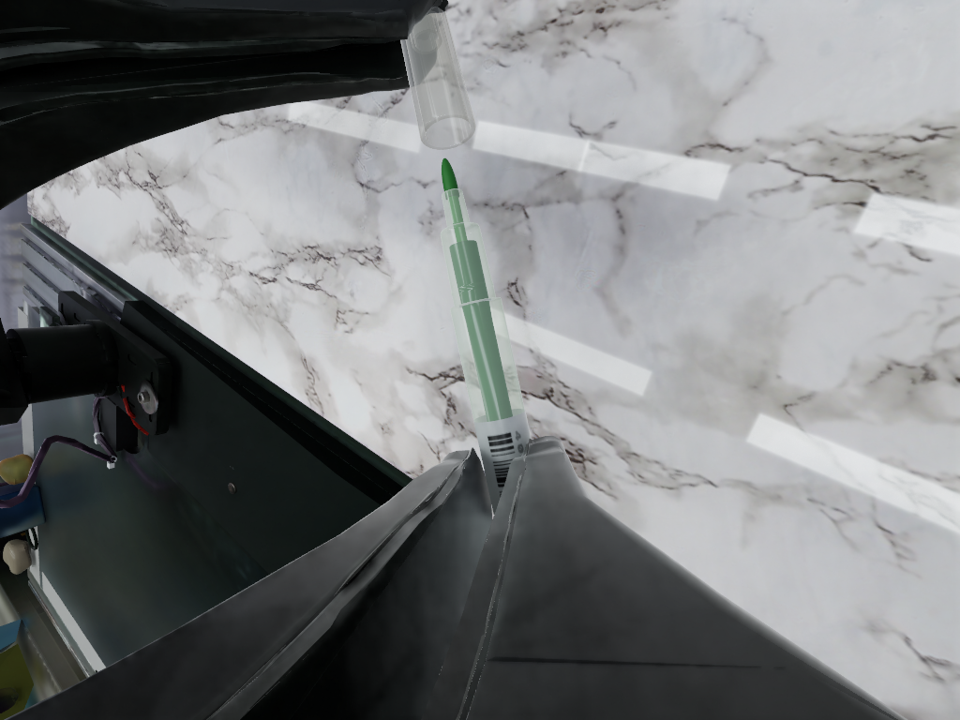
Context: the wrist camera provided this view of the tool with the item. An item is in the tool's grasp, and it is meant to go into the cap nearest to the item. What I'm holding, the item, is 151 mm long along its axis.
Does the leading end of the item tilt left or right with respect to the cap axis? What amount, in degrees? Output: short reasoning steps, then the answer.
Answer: Leading end at (444, 158)
50 mm back along its center line: (501, 424)
If it were straight, that would be at (508, 427)
The difference has a component of 6.8 px left
At about 5.6 px/mm, that's 6.8 / 5.6 = 1.2 mm
Its back end leans asin(1.2 / 50) = 1° that way, so its leading end points right
Answer: 1 degree right
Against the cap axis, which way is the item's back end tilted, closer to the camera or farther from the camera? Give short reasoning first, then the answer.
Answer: If it were straight, the item would be seen about 60° from end-on
It's seen about 69° from end-on
Its back end leans 69 - 60 = 9° farther from the camera, so its leading end points closer to the camera
Answer: Farther
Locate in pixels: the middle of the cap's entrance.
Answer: (448, 133)
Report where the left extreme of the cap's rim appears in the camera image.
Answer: (425, 138)
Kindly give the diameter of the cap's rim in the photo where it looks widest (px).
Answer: 46
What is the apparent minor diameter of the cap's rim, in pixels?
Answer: 27
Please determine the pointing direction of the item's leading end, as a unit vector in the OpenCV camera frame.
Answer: [-0.21, -0.98, -0.04]
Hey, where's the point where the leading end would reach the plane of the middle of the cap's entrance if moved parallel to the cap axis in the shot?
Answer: (439, 135)
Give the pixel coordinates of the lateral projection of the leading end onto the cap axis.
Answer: (453, 155)
